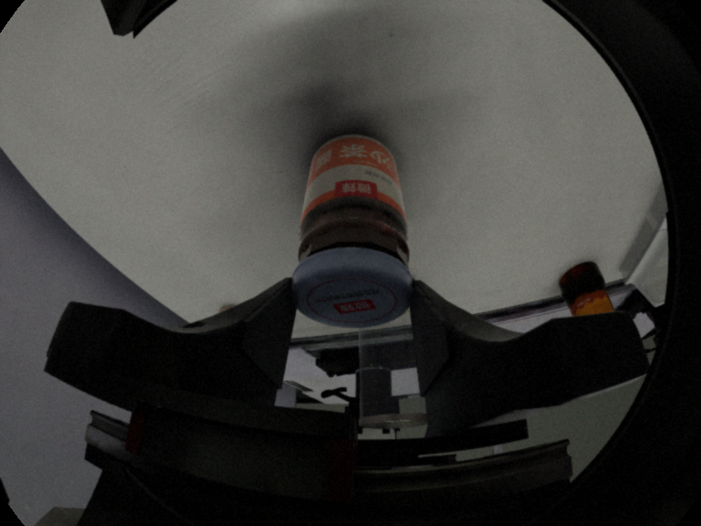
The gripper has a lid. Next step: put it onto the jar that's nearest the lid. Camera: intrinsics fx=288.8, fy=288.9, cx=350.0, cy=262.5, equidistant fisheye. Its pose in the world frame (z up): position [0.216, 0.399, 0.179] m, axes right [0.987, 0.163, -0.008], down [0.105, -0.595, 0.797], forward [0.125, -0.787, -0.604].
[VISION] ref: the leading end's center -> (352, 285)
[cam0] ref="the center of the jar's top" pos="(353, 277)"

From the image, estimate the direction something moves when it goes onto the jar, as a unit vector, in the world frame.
[0.00, 0.00, -1.00]
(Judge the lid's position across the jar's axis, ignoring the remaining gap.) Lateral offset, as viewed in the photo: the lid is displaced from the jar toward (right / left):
Left
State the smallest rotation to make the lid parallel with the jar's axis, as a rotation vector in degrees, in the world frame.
[-1, 1, 0]
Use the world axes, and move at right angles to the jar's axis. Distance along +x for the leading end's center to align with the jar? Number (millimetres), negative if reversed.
-0.2
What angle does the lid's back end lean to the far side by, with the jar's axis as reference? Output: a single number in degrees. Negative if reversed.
0.5
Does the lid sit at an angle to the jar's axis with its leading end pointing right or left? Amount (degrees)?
0.9° right
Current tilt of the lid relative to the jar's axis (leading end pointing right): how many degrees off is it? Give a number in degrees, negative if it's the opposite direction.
0.9
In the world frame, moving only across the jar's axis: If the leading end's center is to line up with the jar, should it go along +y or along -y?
+y
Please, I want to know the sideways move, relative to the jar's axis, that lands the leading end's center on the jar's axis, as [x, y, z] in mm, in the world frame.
[-0.2, 5.9, 0.0]
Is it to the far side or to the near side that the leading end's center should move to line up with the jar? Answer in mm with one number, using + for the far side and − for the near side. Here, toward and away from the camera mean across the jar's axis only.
-5.9
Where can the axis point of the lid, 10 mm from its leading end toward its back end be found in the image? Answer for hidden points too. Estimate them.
(351, 302)
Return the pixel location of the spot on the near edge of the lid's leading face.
(352, 246)
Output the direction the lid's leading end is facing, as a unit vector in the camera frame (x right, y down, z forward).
[0.02, -0.80, 0.60]
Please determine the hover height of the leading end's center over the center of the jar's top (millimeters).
1.0
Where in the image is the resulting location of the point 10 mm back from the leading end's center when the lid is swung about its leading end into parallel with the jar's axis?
(351, 301)
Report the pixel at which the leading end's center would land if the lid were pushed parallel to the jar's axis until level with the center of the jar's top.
(352, 283)
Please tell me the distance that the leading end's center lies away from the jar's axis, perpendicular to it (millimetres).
5.9
